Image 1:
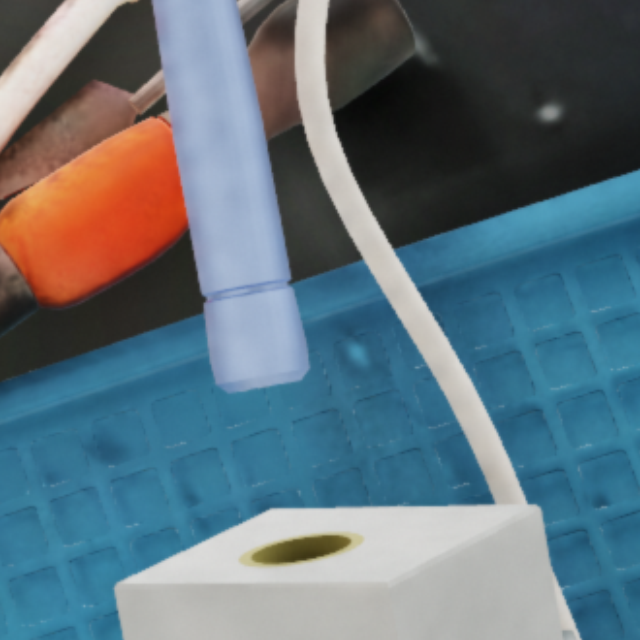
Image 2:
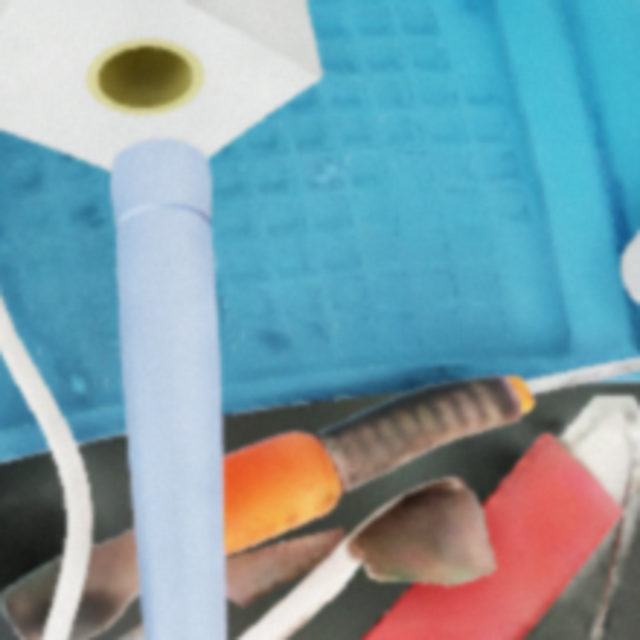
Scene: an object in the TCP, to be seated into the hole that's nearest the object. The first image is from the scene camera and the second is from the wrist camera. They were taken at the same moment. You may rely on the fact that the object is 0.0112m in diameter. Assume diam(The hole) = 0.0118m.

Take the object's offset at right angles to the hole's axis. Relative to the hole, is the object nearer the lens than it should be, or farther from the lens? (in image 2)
Nearer
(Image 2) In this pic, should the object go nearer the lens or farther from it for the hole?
Farther
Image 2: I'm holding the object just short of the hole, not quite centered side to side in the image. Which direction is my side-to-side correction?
Leftward.
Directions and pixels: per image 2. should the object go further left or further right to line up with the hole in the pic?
further left
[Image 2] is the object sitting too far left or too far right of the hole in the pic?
too far right
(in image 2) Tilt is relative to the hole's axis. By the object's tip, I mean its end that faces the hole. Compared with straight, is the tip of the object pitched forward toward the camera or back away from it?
The tip is pitched forward toward the camera.
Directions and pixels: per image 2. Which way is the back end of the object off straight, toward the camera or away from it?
Away from the camera, by 11°.
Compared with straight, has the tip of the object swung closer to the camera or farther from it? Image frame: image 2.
closer
